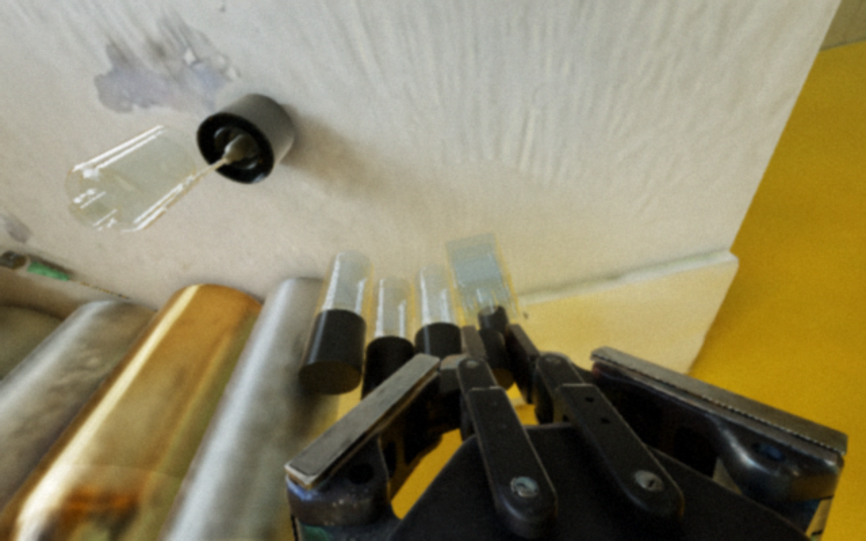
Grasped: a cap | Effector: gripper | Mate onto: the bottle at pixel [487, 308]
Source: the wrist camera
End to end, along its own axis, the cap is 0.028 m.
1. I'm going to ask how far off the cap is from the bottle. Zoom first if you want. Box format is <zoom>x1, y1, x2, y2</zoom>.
<zoom>410, 260, 550, 400</zoom>
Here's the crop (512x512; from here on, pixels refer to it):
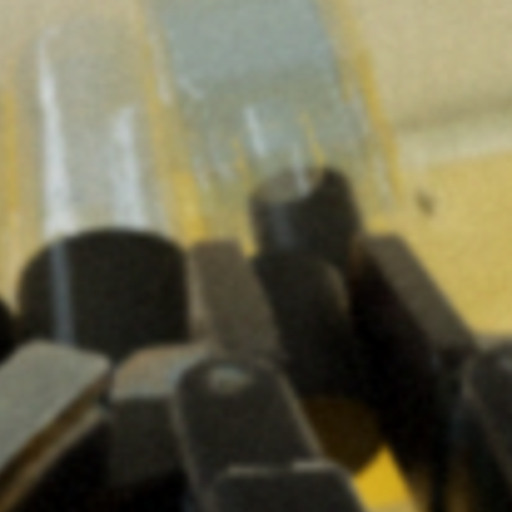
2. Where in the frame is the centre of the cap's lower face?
(277, 296)
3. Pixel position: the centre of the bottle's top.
(284, 176)
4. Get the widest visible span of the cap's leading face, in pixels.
129
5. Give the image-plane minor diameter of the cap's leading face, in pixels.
91
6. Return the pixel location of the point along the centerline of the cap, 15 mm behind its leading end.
(296, 373)
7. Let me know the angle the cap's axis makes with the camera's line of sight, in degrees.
46
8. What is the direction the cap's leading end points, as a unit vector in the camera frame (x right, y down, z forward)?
[-0.04, -0.53, 0.85]
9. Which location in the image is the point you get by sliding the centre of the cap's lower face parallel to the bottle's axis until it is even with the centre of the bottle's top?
(255, 207)
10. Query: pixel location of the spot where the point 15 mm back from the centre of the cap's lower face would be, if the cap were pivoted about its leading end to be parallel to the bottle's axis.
(298, 381)
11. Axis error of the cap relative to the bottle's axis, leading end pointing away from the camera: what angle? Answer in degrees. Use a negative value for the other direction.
+7
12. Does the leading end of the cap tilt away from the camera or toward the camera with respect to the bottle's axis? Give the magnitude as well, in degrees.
7° away
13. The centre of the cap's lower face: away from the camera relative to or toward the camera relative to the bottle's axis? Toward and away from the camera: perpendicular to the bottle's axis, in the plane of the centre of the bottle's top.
Away
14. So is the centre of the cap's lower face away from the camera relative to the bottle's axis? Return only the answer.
Yes
